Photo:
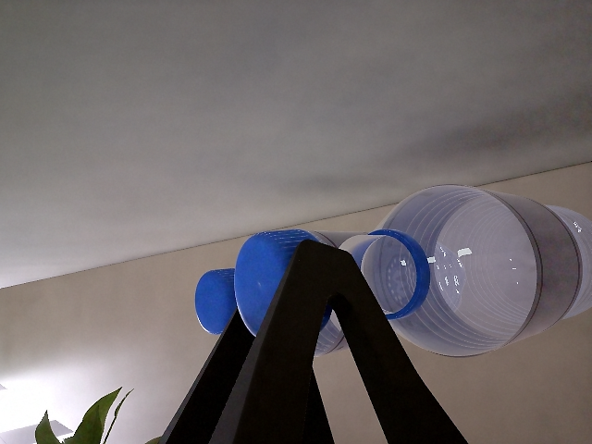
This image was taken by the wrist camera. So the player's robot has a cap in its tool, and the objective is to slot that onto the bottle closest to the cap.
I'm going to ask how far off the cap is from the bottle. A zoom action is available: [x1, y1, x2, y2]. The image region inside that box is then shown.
[220, 150, 430, 360]
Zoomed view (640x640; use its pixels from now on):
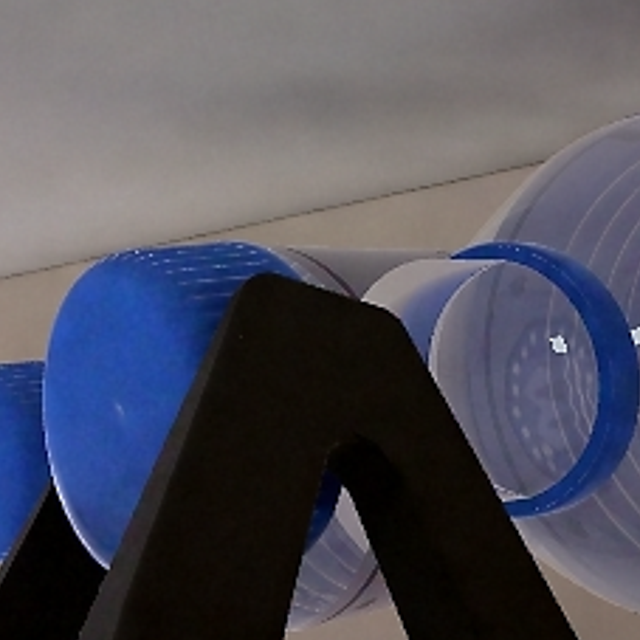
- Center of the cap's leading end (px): x=242, y=404
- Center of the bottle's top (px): x=431, y=384
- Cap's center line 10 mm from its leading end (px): x=148, y=416
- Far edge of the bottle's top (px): x=338, y=391
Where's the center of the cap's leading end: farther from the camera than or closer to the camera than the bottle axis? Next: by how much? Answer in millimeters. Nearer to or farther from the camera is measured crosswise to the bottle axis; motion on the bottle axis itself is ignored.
2 mm farther
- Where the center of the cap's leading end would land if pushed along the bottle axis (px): x=418, y=390
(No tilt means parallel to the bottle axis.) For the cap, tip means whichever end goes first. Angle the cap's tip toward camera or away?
away
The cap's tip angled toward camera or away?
toward
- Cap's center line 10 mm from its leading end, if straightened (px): x=157, y=411
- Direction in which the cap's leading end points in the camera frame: [0.81, -0.02, 0.58]
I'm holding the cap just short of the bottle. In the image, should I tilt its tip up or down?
Down
